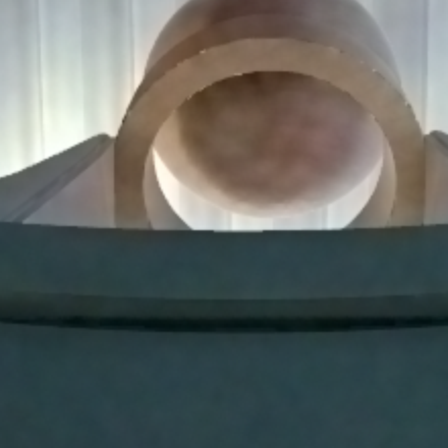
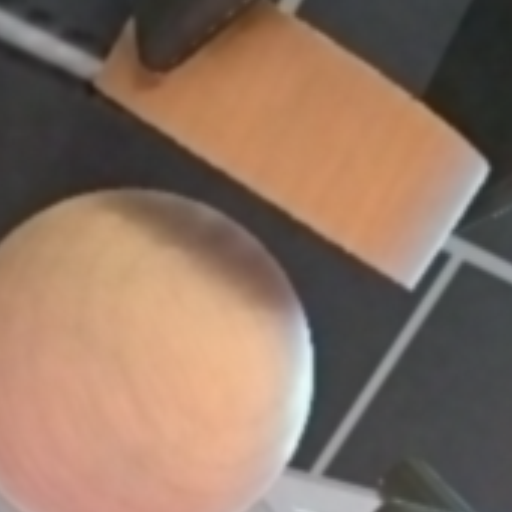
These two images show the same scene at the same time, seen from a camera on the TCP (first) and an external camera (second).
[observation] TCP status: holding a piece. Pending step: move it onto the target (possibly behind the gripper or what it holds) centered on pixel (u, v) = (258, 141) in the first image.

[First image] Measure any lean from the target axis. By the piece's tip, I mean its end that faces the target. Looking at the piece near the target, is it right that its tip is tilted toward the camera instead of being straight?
No
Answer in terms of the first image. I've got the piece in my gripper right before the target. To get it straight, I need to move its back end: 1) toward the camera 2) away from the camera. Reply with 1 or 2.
2
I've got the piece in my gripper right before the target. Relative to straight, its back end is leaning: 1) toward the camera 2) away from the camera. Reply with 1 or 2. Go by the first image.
1
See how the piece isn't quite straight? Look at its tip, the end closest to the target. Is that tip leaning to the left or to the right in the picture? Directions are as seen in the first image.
Left
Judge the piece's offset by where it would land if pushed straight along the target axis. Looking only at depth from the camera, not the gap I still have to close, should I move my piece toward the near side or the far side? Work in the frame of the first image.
Toward the far side.
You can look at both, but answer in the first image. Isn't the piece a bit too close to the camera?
Yes
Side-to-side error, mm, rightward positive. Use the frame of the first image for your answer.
1.8 mm
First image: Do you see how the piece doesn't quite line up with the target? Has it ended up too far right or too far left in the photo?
It's ended up too far right.
